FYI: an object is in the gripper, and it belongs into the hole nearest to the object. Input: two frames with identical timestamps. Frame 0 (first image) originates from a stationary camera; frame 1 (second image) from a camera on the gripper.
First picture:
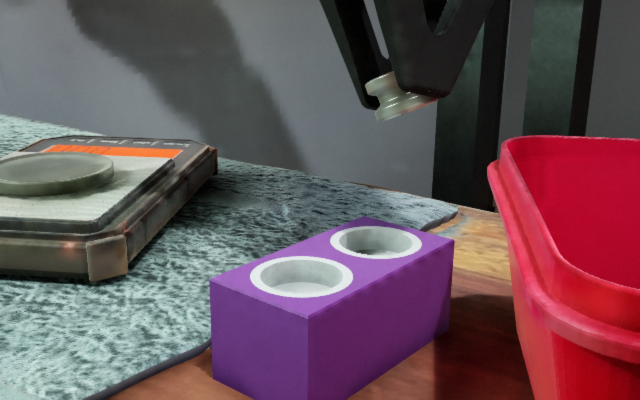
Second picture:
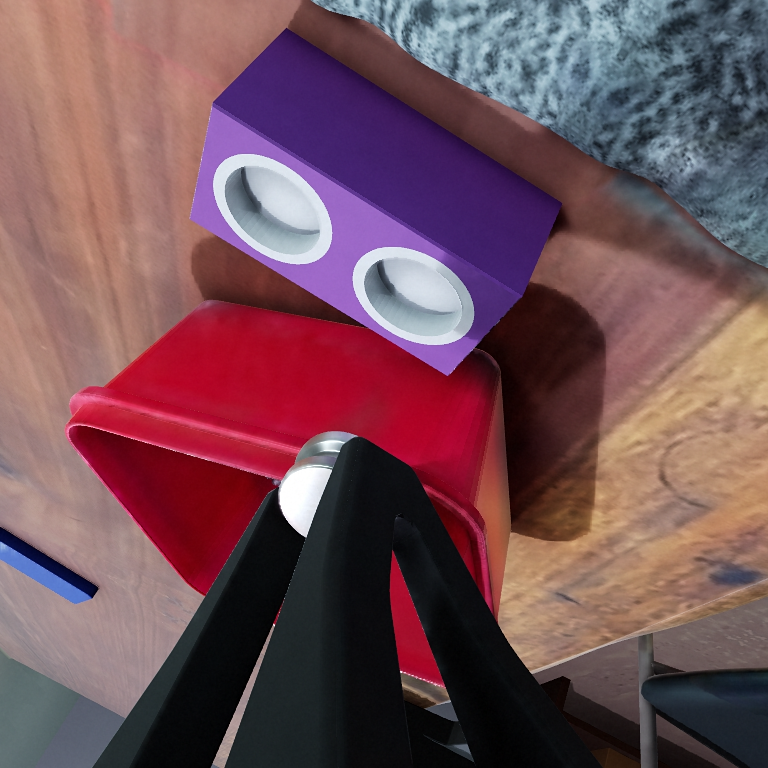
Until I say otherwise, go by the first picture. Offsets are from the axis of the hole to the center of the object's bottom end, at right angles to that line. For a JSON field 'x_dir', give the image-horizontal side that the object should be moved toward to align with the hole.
left
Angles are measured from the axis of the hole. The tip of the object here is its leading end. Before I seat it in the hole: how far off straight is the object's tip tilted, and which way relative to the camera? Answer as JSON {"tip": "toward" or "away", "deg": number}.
{"tip": "toward", "deg": 13}
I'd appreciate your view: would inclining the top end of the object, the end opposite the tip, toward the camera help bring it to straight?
Yes
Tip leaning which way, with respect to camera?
Toward the camera.
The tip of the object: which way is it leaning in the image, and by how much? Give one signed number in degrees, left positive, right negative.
-22°
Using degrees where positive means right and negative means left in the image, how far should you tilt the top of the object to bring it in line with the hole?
22°
